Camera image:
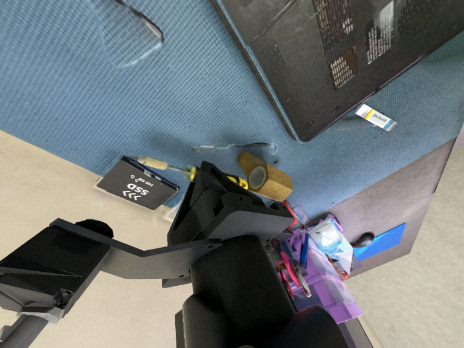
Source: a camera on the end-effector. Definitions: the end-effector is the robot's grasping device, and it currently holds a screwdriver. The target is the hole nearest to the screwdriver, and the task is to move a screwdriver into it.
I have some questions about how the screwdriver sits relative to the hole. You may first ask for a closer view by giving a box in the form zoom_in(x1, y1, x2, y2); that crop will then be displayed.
zoom_in(200, 150, 300, 250)
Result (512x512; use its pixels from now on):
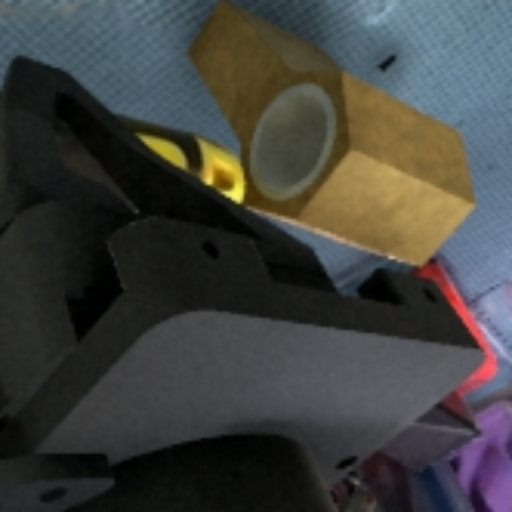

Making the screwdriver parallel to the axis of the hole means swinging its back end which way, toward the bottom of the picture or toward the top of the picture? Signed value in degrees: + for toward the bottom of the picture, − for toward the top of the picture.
-4.4

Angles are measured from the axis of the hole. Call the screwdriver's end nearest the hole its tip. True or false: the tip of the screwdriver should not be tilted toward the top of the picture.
True

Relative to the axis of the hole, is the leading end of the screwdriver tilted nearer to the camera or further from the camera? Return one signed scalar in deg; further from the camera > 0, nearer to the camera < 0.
6.1

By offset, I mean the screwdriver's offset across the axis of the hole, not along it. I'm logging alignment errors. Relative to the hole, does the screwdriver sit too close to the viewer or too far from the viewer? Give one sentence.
It sits too far from the viewer.

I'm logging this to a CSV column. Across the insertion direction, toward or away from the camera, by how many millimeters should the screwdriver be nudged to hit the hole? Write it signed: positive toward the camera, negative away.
13.0

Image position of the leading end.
[230, 190]

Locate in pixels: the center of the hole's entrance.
[290, 140]

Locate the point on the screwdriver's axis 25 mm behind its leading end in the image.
[160, 172]

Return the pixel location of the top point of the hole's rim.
[309, 93]

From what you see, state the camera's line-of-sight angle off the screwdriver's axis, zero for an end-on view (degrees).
48.4°

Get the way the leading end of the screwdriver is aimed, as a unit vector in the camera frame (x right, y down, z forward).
[0.78, 0.23, 0.58]

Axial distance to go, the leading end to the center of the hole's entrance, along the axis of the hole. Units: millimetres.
2.8 mm

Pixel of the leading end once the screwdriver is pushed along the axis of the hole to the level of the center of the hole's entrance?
[237, 192]
